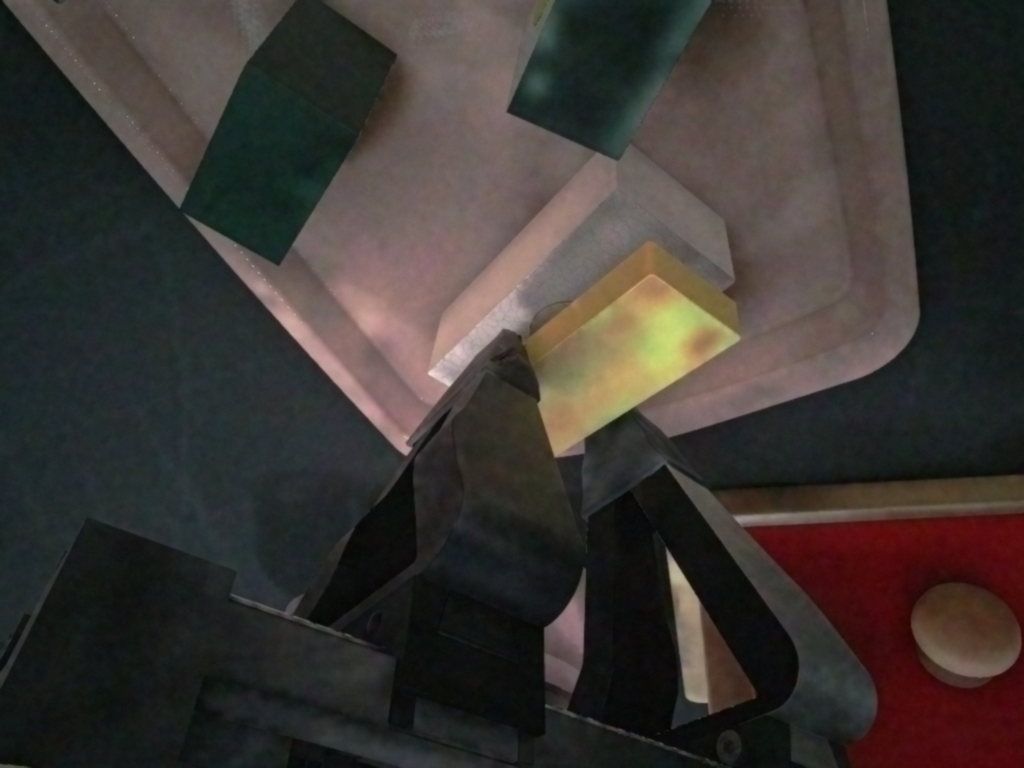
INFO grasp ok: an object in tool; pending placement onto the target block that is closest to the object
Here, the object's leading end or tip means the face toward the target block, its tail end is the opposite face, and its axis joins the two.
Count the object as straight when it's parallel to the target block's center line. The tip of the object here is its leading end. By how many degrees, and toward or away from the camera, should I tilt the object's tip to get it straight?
4 degrees, away from the camera.
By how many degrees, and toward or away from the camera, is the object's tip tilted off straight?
4 degrees, toward the camera.
